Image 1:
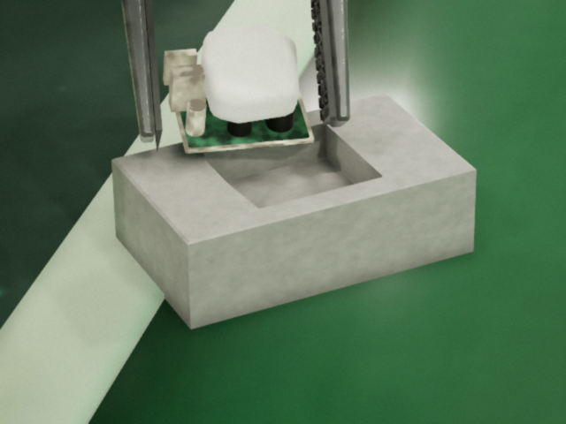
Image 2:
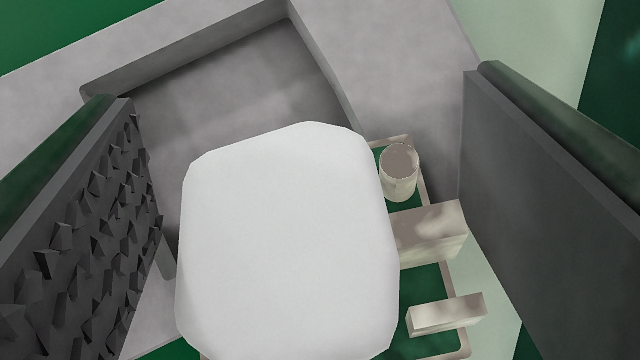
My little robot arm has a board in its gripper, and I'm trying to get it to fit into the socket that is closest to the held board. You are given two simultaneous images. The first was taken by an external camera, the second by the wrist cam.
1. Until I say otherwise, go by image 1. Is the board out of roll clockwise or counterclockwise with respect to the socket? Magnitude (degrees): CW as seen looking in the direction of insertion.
14° clockwise

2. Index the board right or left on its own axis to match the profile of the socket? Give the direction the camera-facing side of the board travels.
right

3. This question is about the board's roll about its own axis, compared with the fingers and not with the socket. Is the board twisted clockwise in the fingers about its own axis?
no

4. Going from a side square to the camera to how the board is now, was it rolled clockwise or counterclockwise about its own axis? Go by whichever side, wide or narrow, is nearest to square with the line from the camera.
counterclockwise

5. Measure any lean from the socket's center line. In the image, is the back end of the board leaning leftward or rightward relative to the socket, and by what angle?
Rightward, 5°

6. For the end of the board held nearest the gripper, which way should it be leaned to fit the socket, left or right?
left

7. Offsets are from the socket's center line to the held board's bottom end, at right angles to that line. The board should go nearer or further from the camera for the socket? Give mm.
Nearer, 23.7 mm.

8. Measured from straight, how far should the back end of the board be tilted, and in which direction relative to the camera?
16°, away from the camera

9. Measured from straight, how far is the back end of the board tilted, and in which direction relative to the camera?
16°, toward the camera

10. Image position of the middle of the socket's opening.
(290, 165)

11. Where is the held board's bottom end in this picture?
(236, 108)

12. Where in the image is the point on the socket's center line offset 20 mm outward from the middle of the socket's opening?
(289, 107)

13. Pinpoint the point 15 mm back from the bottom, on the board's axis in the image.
(239, 73)

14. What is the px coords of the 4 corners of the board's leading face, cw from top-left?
(160, 72), (289, 62), (314, 144), (180, 155)

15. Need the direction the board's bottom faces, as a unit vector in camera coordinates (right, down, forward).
[-0.08, 0.69, 0.72]

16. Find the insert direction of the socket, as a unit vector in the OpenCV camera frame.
[0.01, 0.86, 0.50]

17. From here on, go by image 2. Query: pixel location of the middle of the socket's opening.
(230, 131)

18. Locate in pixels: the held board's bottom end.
(320, 263)

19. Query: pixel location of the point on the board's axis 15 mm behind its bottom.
(310, 240)

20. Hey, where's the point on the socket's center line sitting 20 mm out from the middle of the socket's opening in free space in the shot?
(207, 107)

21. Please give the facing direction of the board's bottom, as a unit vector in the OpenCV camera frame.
[0.10, 0.36, 0.93]

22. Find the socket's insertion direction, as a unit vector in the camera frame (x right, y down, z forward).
[0.01, 0.09, 1.00]

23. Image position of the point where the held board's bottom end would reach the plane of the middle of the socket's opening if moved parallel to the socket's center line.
(321, 261)

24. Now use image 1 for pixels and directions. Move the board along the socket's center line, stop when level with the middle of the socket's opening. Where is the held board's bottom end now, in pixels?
(236, 130)
